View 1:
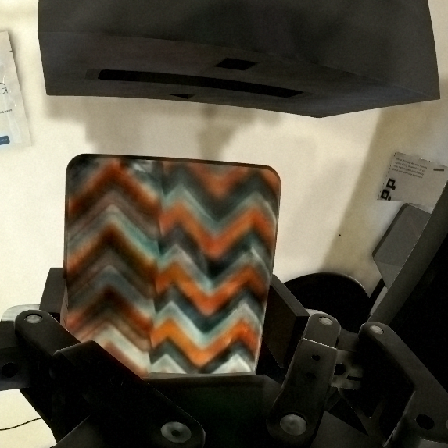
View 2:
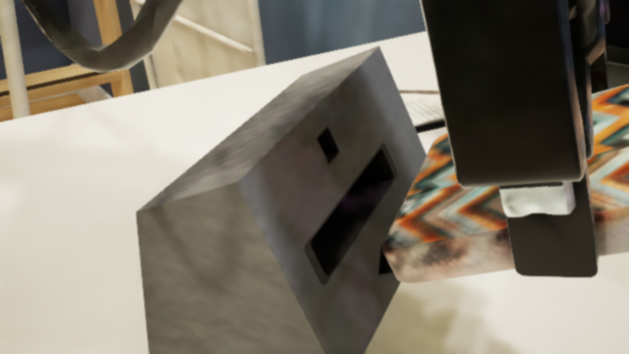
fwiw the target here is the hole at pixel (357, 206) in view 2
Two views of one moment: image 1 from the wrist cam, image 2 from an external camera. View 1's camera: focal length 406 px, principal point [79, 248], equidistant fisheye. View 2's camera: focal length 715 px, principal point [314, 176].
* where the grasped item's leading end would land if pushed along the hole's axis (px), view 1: [177, 79]
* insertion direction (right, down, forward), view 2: [-0.82, 0.23, 0.52]
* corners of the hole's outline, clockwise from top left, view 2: [381, 147], [394, 177], [327, 278], [309, 243]
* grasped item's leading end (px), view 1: [176, 158]
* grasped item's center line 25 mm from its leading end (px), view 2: [480, 189]
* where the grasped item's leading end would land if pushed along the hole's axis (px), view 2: [347, 220]
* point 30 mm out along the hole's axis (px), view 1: [206, 160]
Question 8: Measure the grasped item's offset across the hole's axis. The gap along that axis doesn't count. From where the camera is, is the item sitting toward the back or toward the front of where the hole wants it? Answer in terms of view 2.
front
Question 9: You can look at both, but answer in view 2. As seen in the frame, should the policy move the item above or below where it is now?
Above
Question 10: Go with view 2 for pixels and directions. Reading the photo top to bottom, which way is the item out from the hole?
Toward the bottom
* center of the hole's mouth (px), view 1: [206, 82]
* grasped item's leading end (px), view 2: [416, 203]
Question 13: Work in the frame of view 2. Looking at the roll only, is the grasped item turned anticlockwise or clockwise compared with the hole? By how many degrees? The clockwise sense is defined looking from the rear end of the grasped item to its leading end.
5° anticlockwise
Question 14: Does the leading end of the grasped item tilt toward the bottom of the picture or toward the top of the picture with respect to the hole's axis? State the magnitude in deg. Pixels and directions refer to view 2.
1° up
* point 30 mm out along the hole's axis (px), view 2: [424, 189]
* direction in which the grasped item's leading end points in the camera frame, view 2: [-0.82, 0.21, 0.53]
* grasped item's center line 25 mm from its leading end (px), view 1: [173, 225]
